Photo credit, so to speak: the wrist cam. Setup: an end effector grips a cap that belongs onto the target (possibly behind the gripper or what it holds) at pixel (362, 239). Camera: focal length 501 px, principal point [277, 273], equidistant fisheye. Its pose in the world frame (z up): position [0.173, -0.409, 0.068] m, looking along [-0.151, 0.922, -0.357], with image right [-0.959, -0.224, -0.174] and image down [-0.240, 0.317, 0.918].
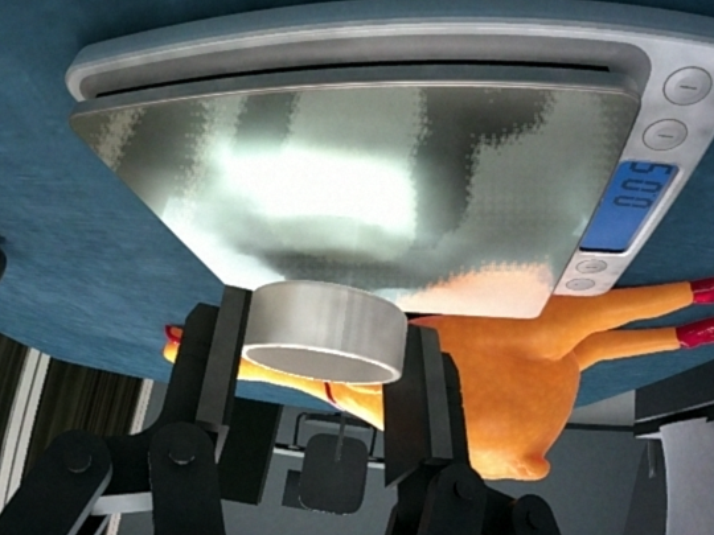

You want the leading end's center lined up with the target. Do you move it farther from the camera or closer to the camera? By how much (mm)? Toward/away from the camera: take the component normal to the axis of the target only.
19.7 mm closer
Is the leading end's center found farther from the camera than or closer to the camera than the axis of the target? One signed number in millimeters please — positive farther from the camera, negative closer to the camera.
19.7
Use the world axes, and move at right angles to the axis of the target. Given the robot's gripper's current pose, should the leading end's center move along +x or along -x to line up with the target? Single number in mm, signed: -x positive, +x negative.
-0.2
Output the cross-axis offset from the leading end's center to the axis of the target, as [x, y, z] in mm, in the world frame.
[0.2, -20.6, 0.0]
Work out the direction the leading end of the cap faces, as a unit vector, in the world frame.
[0.00, -0.01, -1.00]
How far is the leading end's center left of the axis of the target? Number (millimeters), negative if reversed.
5.9
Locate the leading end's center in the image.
[328, 307]
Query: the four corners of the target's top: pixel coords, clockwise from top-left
[56, 117], [651, 91], [539, 319], [240, 301]
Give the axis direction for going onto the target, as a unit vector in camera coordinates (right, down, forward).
[0.17, -0.92, 0.36]
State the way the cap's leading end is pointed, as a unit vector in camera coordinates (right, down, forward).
[0.18, -0.92, 0.35]
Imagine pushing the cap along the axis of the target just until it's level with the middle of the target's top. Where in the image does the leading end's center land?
[334, 269]
